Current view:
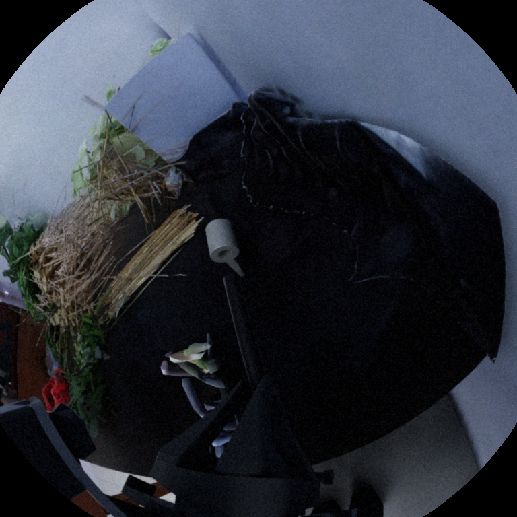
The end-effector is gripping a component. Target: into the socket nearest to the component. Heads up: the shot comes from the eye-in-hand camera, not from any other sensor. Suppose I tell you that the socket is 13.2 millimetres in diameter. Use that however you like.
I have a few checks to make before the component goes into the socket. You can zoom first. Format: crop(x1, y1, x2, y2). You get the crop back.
crop(150, 220, 270, 340)
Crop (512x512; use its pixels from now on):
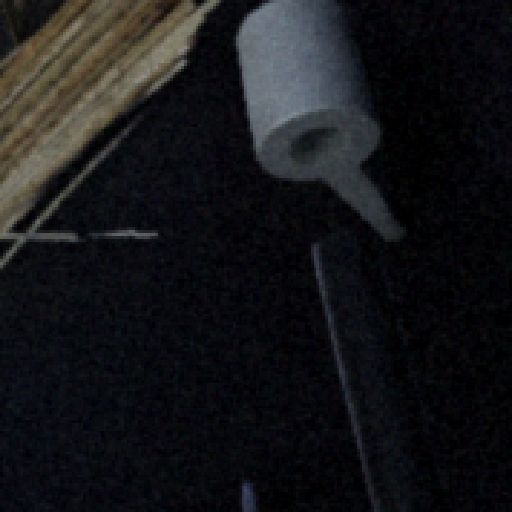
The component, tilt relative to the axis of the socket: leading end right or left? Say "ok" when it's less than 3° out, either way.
ok
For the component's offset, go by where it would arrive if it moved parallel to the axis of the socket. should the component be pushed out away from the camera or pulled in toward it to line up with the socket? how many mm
pushed out away from the camera, 2.0 mm
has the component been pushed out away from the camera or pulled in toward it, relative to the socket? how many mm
pulled in toward the camera, 2.0 mm
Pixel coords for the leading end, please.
(344,243)
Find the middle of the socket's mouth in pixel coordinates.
(319,146)
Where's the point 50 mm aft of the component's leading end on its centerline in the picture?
(409,500)
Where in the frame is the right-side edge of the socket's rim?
(351,139)
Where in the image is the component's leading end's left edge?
(312,250)
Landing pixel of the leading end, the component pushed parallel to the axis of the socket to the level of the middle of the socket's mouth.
(319,140)
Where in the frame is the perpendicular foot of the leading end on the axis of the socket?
(344,248)
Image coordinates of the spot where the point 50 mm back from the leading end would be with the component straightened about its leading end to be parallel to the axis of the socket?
(412,500)
